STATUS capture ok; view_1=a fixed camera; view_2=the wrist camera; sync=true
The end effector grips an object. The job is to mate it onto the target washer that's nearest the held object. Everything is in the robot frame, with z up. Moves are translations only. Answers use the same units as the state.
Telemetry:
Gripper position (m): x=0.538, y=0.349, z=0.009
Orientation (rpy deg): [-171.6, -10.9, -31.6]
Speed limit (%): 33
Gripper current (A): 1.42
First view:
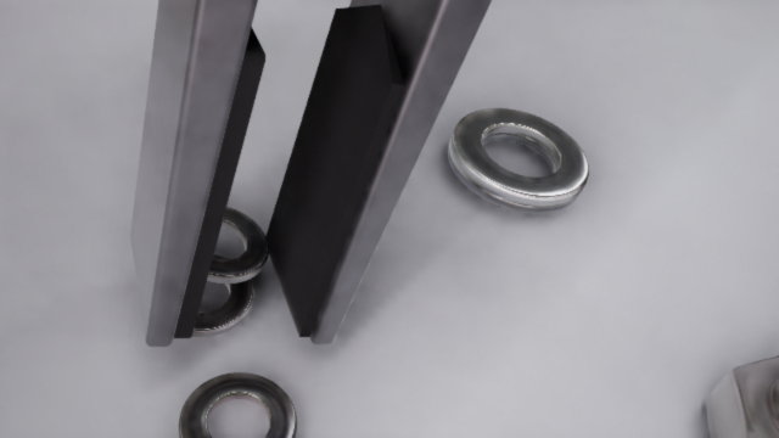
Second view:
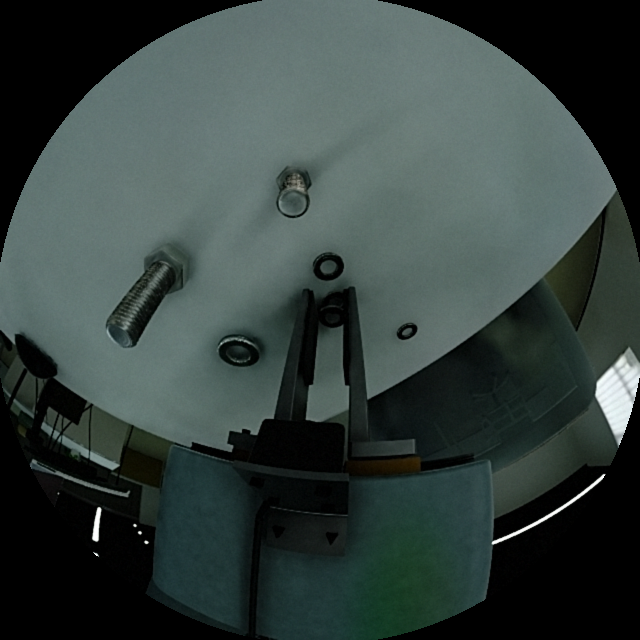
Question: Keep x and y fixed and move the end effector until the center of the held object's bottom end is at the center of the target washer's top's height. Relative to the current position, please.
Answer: x=0.000, y=0.000, z=-0.004
